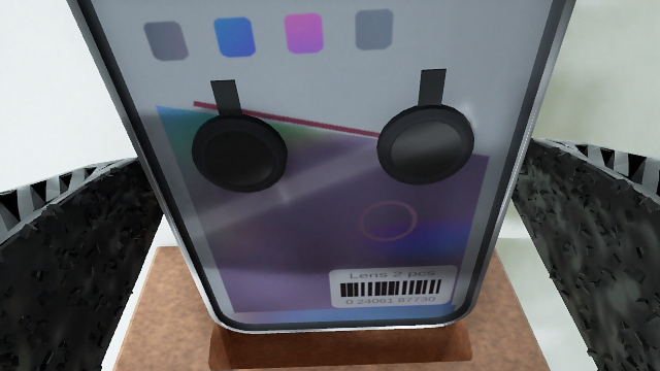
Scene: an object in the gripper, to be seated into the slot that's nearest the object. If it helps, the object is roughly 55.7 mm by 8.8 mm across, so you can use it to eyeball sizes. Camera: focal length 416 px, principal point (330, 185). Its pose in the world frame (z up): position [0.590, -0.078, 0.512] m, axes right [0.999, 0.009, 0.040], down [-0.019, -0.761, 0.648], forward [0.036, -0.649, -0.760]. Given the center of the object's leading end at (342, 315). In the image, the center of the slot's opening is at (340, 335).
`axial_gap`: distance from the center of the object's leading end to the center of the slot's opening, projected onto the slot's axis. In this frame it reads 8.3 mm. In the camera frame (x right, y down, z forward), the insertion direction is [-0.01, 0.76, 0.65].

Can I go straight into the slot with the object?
No. Swing the object's rear end 3° to the right, pivoting on its leading end. Then push it straight in.
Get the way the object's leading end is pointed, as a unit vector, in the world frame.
[0.06, -1.00, -0.02]
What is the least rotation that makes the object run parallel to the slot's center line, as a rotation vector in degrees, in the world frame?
[-1, 0, -3]
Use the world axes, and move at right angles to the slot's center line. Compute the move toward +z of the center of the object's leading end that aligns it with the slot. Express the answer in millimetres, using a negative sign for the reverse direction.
0
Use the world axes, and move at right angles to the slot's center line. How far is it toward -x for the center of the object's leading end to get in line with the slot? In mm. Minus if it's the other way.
0
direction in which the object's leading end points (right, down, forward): [0.05, 0.74, 0.67]
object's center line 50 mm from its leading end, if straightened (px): (351, 126)
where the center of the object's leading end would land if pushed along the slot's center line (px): (341, 335)
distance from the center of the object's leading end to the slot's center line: 0 mm
